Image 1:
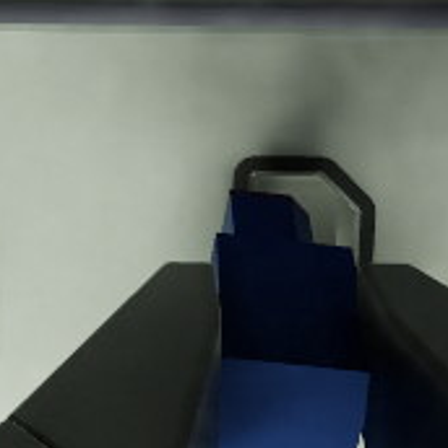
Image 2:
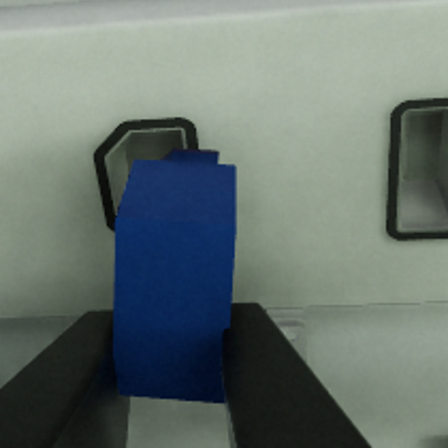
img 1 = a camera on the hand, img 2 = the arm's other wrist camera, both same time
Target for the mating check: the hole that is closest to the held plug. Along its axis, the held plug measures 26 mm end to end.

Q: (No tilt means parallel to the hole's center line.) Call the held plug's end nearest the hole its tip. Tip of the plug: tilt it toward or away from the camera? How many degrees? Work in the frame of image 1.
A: Away, 14°
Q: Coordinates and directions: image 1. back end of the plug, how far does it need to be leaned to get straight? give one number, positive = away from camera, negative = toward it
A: -14°
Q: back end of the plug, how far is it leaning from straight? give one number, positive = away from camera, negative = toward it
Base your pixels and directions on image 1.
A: +14°
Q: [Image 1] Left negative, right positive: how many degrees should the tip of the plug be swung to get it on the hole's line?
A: -4°
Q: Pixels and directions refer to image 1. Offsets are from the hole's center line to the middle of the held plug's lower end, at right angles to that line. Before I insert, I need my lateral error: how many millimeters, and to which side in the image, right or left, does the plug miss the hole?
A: 4 mm, left
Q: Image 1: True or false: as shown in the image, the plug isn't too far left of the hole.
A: False
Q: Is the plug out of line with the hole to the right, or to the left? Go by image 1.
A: left
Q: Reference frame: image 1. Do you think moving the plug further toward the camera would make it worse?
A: Yes
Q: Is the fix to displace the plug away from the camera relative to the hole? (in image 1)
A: Yes
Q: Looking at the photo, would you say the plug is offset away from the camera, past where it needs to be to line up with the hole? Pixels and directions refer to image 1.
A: No
